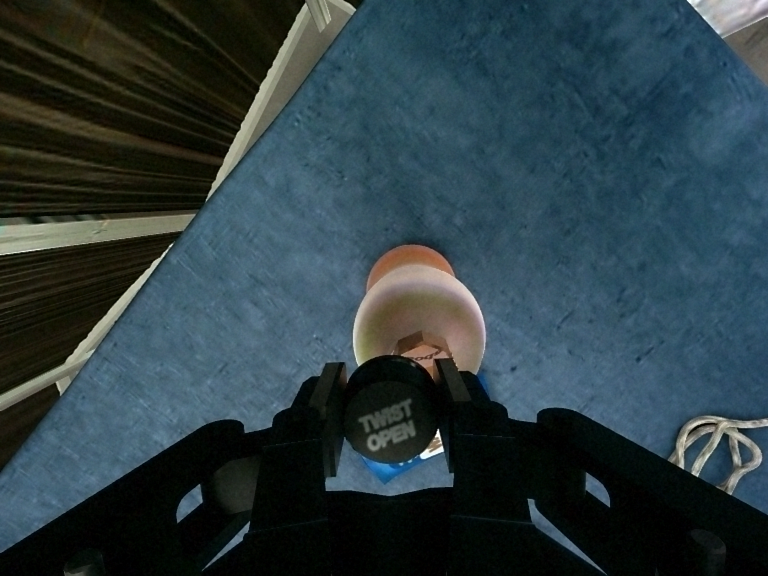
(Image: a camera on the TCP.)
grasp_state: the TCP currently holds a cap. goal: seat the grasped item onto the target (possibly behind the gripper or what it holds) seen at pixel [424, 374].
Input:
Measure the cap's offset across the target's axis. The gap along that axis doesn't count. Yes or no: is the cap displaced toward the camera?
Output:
No
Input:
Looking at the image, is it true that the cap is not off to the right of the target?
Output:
Yes
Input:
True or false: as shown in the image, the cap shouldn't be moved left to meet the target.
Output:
True
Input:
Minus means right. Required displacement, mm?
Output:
-13.3 mm
